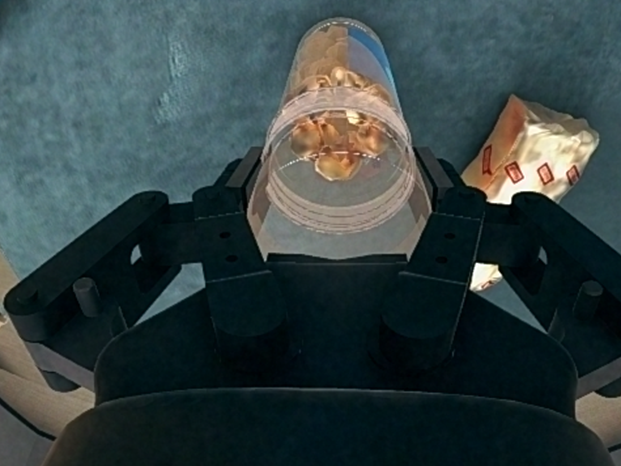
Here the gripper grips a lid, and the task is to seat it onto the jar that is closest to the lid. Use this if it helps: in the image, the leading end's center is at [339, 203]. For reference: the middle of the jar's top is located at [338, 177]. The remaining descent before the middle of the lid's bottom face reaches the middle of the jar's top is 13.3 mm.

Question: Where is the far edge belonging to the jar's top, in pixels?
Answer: [337, 234]

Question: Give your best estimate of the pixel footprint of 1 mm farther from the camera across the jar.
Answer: 2.3

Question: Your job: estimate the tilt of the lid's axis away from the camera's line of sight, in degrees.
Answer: 35

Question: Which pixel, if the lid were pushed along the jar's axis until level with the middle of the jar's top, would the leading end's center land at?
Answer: [339, 178]

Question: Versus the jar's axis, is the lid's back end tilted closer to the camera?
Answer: Yes
